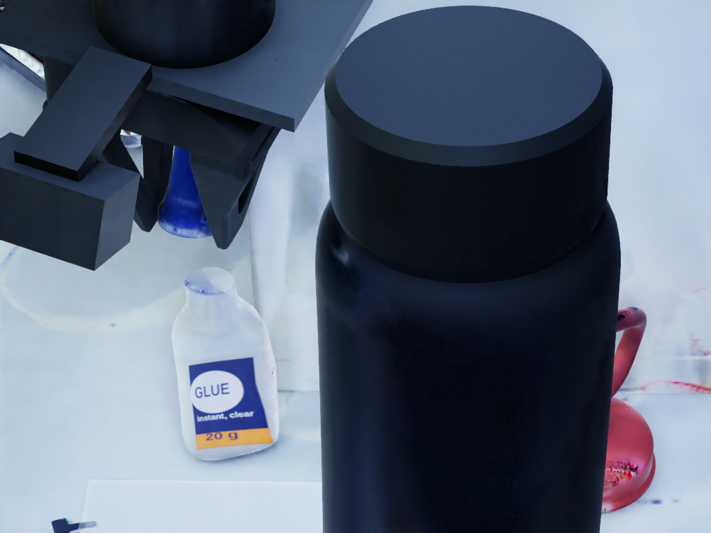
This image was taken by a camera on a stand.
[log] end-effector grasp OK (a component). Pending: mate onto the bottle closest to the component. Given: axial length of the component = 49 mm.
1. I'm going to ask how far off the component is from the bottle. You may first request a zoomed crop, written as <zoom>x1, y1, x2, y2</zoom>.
<zoom>100, 110, 290, 300</zoom>
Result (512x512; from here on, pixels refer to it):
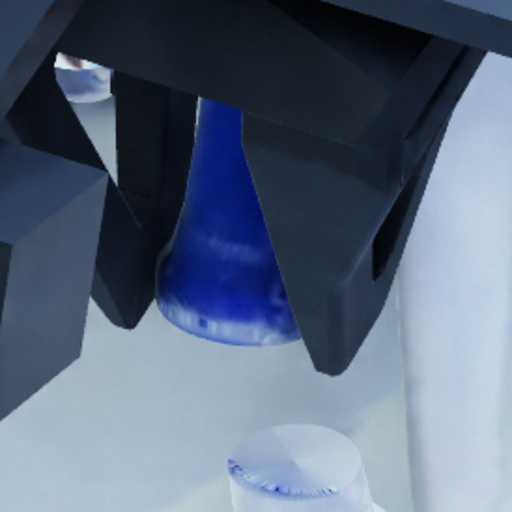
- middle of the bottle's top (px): (295, 461)
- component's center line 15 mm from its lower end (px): (246, 204)
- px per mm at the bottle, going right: 7.7
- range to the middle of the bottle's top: 72.4 cm
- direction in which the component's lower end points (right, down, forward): [-0.09, 0.87, 0.49]
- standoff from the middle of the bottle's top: 2.0 cm
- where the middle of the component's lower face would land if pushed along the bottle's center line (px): (252, 431)

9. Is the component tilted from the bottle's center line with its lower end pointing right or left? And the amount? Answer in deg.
left, 7°

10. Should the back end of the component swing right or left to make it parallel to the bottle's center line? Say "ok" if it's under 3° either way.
left

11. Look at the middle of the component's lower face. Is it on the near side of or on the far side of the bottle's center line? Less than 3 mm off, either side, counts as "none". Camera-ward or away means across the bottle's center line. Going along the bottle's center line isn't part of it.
far side

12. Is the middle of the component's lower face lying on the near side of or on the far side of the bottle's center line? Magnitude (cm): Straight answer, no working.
far side, 0.7 cm

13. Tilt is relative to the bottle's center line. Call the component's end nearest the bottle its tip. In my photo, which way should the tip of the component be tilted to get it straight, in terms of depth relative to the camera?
Away from the camera
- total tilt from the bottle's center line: 10°
